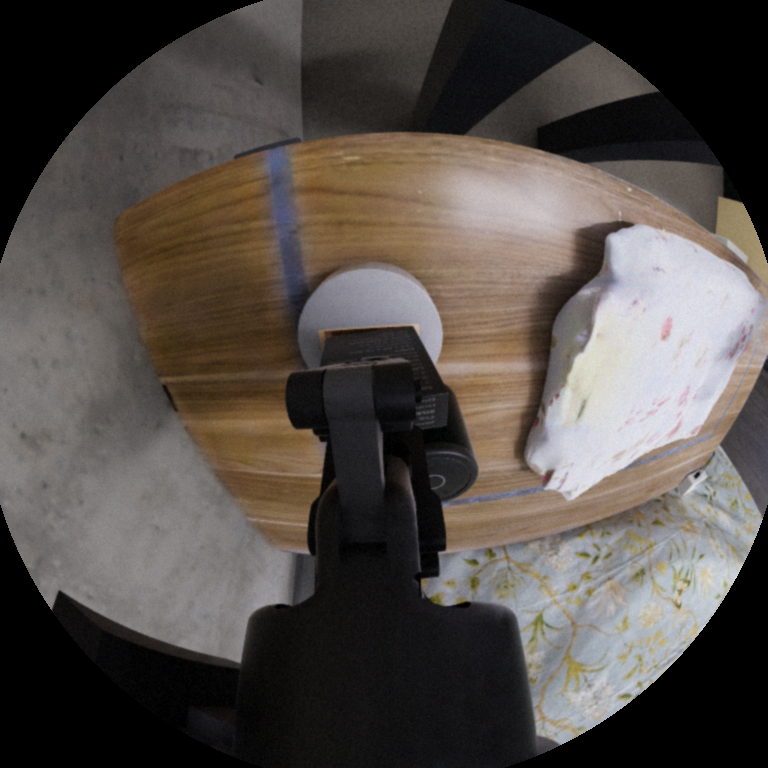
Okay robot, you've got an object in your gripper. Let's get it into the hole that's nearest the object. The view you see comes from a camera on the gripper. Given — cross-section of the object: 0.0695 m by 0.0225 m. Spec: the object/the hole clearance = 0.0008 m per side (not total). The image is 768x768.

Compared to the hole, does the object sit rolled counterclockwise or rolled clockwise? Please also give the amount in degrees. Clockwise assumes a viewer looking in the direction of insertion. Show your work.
Across its leading end, its midline runs from [327, 350] to [414, 339]
Matched to the hole, that would run from [327, 349] to [414, 340]
So it's rolled about 2° counterclockwise
So: 2° counterclockwise
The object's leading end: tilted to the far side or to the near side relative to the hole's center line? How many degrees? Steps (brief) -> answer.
If it were straight, the object would be seen about 27° from end-on
It's seen about 25° from end-on
Its rear end leans 27 - 25 = 2° to the near side, so its leading end points to the far side
So: 2° to the far side
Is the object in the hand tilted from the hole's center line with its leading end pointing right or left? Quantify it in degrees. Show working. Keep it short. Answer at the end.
Leading end at [371, 344]
10 mm back along its center line: [371, 350]
If it were straight, that would be at [370, 350]
The difference has a component of 1.2 px right
At about 1.32 px/mm, that's 1.2 / 1.32 = 0.9 mm
Its rear end leans asin(0.9 / 10) = 5° that way, so its leading end points left
So: 5° left
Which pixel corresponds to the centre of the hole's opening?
[369, 341]
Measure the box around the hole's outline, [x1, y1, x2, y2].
[324, 325, 413, 357]
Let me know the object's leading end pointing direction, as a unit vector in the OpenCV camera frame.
[-0.10, -0.54, 0.84]
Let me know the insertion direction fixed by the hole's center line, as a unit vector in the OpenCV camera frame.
[0.00, -0.57, 0.82]
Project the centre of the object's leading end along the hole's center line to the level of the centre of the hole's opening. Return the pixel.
[371, 341]
